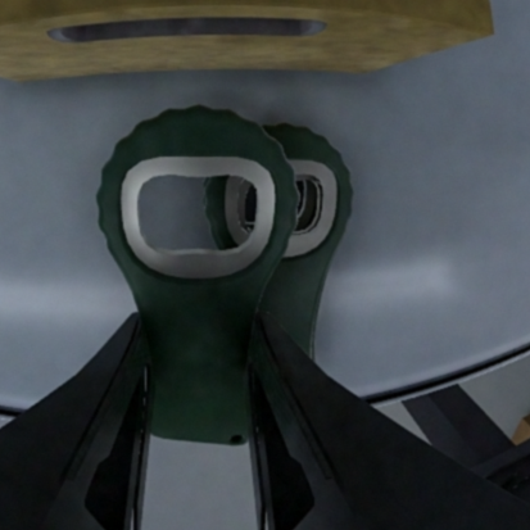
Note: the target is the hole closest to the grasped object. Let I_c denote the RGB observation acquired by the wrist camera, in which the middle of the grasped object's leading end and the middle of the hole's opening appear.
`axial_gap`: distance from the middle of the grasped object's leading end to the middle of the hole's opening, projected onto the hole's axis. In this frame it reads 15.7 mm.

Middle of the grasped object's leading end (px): (196, 104)
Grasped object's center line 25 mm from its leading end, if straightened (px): (199, 222)

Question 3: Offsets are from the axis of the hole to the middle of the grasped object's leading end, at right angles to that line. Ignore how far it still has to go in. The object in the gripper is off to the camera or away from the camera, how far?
Away from the camera, 3.4 mm.

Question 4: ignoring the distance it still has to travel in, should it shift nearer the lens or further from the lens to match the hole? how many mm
nearer the lens, 3.4 mm

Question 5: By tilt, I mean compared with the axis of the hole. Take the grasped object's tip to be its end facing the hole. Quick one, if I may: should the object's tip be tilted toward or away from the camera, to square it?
Away

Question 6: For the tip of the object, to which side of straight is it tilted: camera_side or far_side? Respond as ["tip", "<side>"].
["tip", "camera_side"]
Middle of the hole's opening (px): (186, 27)

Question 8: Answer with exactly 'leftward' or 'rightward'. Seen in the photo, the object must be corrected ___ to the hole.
leftward

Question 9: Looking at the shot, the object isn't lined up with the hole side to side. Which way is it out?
Right
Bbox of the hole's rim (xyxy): [53, 21, 319, 42]
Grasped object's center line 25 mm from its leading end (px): (199, 217)
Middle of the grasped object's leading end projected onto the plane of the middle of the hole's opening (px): (195, 31)
